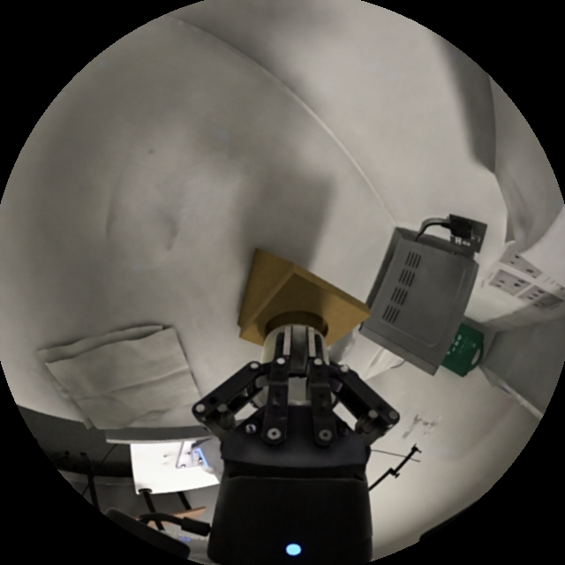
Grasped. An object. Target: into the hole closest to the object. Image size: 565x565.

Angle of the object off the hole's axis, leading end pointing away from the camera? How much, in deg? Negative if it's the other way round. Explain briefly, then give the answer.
If it were straight, the object would be seen about 58° from end-on
It's seen about 44° from end-on
Its rear end leans 58 - 44 = 14° closer to the camera, so its leading end points farther from the camera
So: 14

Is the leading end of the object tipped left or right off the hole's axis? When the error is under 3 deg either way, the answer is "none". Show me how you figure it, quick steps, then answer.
Leading end at [295, 346]
50 mm back along its center line: [294, 377]
If it were straight, that would be at [296, 382]
The difference has a component of 1.7 px left
At about 0.89 px/mm, that's 1.7 / 0.89 = 1.9 mm
Its rear end leans asin(1.9 / 50) = 2° that way, so its leading end points right
So: none

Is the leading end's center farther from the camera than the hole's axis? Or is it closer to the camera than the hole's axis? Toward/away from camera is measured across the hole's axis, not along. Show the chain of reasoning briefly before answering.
Leading end at [295, 346], hole at [296, 332]
Gap along the axis ≈ 9.8 mm
Pushed straight in, it lands at [295, 340]
Its miss has a component of 8.1 px farther from the camera
Scale that way ≈ 0.44 px/mm
Offset = 8.1 / 0.44 = 18.4 mm
So: Farther
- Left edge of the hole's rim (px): [264, 332]
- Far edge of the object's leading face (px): [295, 365]
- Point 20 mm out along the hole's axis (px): [296, 345]
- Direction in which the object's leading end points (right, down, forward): [0.07, -0.44, 0.89]
